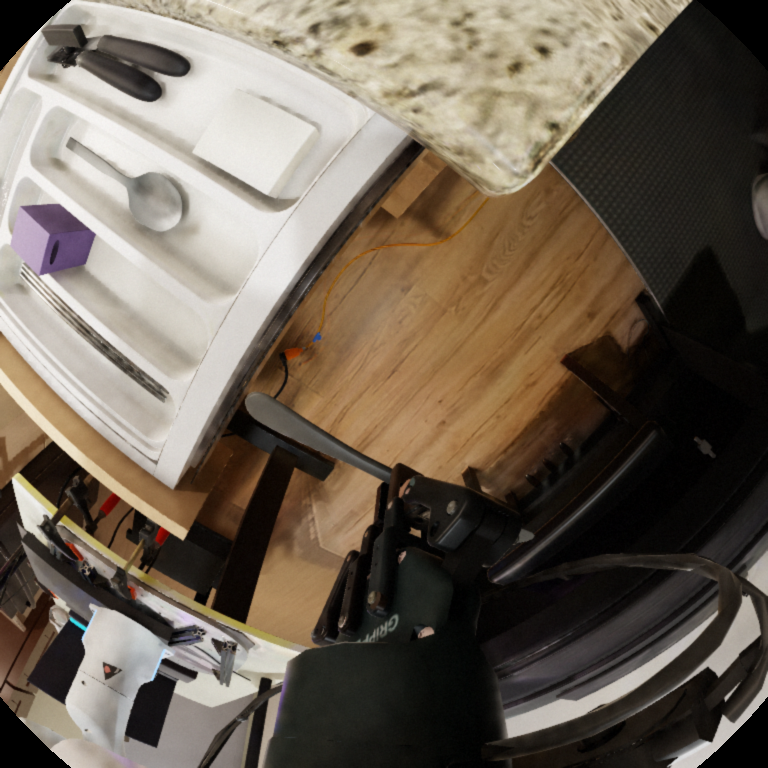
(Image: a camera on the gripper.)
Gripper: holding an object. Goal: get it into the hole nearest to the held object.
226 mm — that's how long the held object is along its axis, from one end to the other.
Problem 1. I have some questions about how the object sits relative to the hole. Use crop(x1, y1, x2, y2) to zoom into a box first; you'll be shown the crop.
crop(30, 80, 410, 460)
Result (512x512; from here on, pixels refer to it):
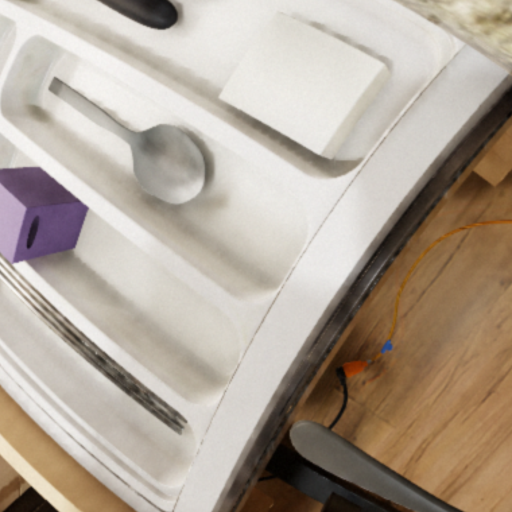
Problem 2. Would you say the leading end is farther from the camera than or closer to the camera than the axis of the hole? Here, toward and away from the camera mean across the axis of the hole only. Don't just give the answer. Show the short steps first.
Leading end at (291,427), hole at (32,232)
Gap along the axis ≈ 195.9 mm
Pushed straight in, it lands at (25,218)
Its miss has a component of 14.6 px closer to the camera
Scale that way ≈ 1.08 px/mm
Offset = 14.6 / 1.08 = 13.5 mm
Answer: closer
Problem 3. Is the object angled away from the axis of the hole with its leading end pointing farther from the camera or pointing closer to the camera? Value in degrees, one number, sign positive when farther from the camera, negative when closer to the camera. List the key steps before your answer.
If it were straight, the object would be seen about 87° from end-on
It's seen about 79° from end-on
Its tail end leans 87 - 79 = 8° closer to the camera, so its leading end points farther from the camera
Answer: 8
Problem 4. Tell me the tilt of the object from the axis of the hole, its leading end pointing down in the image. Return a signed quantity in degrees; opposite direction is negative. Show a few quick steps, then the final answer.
Leading end at (291,427)
50 mm back along its center line: (387,483)
If it were straight, that would be at (383,487)
The difference has a component of 5.6 px up in the image
At about 2.19 px/mm, that's 5.6 / 2.19 = 2.6 mm
Its tail end leans asin(2.6 / 50) = 3° that way, so its leading end points down in the image
Answer: 3
